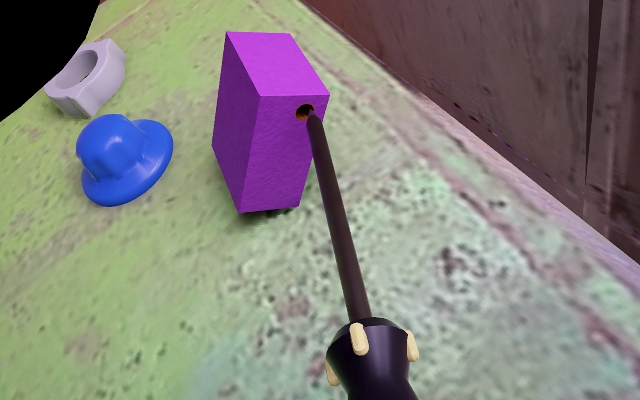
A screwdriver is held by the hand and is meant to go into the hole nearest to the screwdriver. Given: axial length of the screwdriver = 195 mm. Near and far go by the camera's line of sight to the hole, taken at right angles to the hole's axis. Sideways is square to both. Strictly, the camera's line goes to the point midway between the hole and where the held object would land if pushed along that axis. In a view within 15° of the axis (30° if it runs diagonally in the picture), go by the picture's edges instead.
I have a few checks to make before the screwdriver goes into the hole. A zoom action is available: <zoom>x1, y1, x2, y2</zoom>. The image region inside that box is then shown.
<zoom>270, 60, 370, 160</zoom>
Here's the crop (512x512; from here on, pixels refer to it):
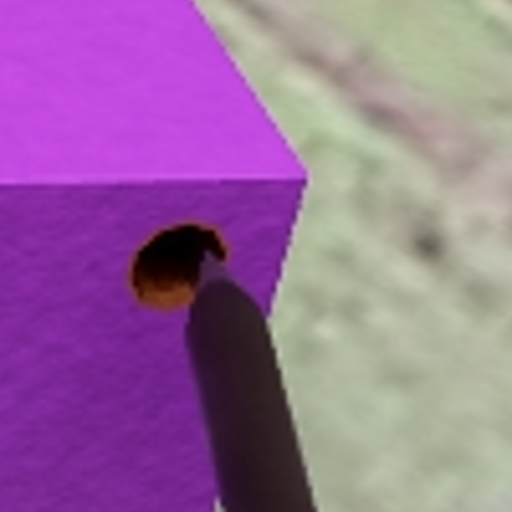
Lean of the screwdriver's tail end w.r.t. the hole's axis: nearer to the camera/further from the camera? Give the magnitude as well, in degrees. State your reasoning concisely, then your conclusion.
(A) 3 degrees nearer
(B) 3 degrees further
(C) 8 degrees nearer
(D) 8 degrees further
Leading end at (205, 246)
20 mm back along its center line: (246, 418)
If it were straight, that would be at (311, 419)
The difference has a component of 28.5 px nearer to the camera
At about 10.43 px/mm, that's 28.5 / 10.43 = 2.7 mm
Its tail end leans asin(2.7 / 20) = 8° that way, so its leading end points further from the camera
Answer: C
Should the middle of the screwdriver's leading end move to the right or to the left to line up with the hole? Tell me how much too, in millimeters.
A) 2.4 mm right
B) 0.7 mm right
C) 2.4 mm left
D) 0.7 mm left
C
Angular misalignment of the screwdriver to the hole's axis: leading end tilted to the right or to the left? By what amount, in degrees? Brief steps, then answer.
Leading end at (205, 246)
20 mm back along its center line: (246, 418)
If it were straight, that would be at (311, 419)
The difference has a component of 54.8 px to the left
At about 14.95 px/mm, that's 54.8 / 14.95 = 3.7 mm
Its tail end leans asin(3.7 / 20) = 11° that way, so its leading end points to the right
Answer: right, 11 degrees
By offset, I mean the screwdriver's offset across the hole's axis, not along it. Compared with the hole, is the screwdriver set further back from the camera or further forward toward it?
Further forward
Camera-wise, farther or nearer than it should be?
Nearer
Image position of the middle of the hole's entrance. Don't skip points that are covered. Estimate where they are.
(178, 265)
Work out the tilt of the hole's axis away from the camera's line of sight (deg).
42 degrees
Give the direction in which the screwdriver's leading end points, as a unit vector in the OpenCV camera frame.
[-0.15, -0.69, 0.71]
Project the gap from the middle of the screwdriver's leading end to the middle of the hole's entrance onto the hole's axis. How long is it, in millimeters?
3.7 mm
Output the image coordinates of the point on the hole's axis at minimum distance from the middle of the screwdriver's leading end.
(195, 295)
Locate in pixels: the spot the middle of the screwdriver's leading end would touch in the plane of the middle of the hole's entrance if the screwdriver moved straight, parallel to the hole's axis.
(187, 217)
